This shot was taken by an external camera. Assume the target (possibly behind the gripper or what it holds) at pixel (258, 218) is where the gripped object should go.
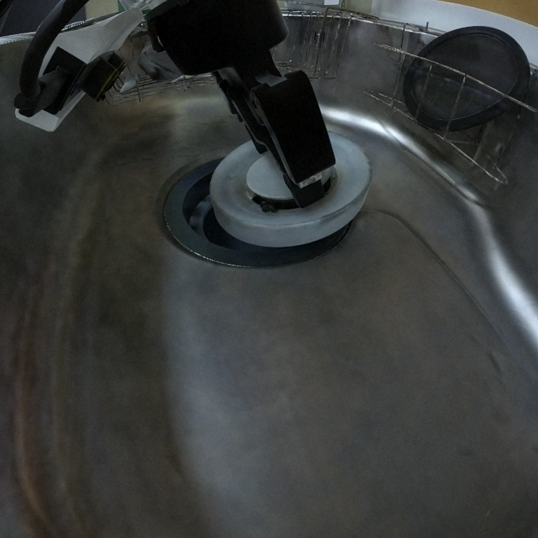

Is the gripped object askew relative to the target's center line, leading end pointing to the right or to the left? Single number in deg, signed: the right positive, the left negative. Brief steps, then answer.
Leading end at (288, 184)
10 mm back along its center line: (286, 175)
If it were straight, that would be at (288, 174)
The difference has a component of 2.7 px to the left
At about 1.13 px/mm, that's 2.7 / 1.13 = 2.4 mm
Its tail end leans asin(2.4 / 10) = 14° that way, so its leading end points to the right
So: 14
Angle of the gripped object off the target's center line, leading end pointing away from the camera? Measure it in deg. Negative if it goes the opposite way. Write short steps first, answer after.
If it were straight, the gripped object would be seen about 58° from end-on
It's seen about 52° from end-on
Its tail end leans 58 - 52 = 6° nearer to the camera, so its leading end points further from the camera
So: 6
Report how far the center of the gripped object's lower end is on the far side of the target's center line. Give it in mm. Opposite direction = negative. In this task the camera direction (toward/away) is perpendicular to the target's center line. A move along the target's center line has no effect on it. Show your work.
Leading end at (288, 184), target at (258, 218)
Gap along the axis ≈ 51.6 mm
Pushed straight on, it lands at (283, 226)
Its miss has a component of 6.7 px nearer to the camera
Scale that way ≈ 0.62 px/mm
Offset = 6.7 / 0.62 = 10.8 mm
So: -10.8
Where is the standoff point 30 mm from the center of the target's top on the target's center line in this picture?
(258, 195)
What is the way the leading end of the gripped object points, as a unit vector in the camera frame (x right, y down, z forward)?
[0.21, 0.54, 0.81]
